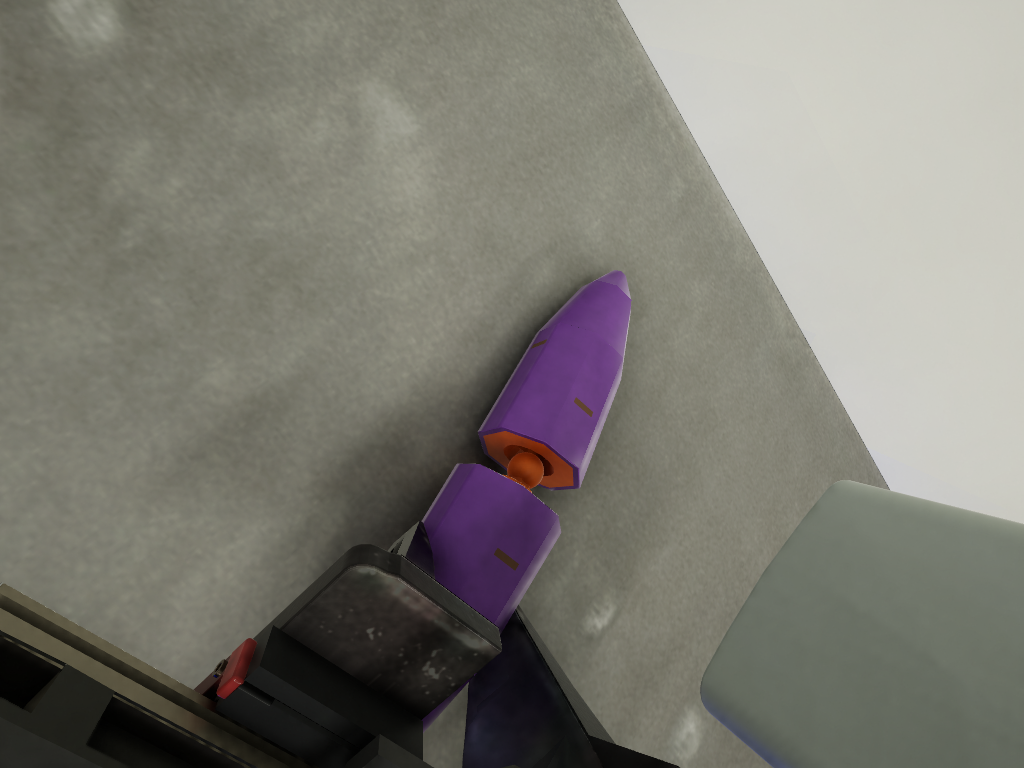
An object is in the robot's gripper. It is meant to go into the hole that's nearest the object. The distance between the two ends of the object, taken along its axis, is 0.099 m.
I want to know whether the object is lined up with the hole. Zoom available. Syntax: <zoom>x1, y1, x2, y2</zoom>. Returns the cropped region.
<zoom>400, 410, 570, 580</zoom>
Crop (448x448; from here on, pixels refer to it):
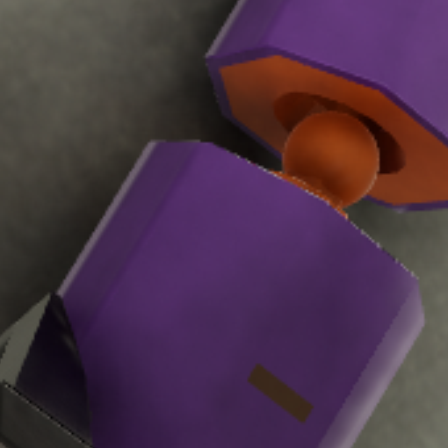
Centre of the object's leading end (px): (354, 120)
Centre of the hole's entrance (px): (339, 133)
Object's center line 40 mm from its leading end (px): (167, 430)
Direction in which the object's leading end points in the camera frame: [0.51, -0.77, 0.40]
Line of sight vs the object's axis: 71°
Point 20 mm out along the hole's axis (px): (266, 280)
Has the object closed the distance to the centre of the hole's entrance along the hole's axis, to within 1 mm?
Yes
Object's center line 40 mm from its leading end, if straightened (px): (197, 442)
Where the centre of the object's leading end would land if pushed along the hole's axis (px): (356, 116)
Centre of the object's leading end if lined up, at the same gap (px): (337, 137)
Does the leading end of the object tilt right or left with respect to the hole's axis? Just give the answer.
Right
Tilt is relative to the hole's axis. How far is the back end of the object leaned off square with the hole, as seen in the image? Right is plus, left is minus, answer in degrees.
-5°
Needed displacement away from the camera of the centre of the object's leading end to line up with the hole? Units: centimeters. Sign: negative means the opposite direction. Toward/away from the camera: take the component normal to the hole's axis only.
+0.7
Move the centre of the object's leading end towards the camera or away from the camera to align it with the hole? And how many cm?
Away, 0.7 cm
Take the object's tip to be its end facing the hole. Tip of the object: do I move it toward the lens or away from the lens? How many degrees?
Away from the lens, 4°
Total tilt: 6°
